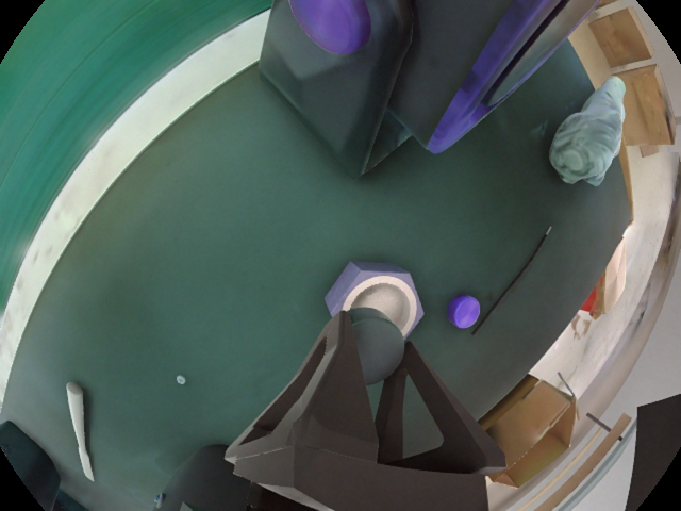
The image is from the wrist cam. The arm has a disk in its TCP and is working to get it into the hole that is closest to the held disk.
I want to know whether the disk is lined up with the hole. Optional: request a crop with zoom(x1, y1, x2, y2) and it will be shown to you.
zoom(240, 200, 460, 420)
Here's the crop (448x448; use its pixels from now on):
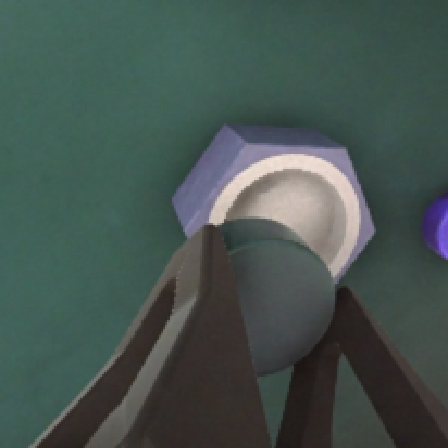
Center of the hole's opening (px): [286, 232]
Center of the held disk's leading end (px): [244, 286]
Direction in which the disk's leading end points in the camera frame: [-0.20, -0.16, 0.97]
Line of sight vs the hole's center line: 30°
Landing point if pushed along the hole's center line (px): [225, 252]
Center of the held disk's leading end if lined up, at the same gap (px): [312, 262]
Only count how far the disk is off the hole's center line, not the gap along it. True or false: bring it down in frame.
False
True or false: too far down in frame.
True
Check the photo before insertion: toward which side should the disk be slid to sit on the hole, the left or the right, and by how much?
The right, 18.4 mm
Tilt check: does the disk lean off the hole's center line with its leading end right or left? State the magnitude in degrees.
Left, 1°
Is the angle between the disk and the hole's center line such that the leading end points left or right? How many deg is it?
Left, 1°
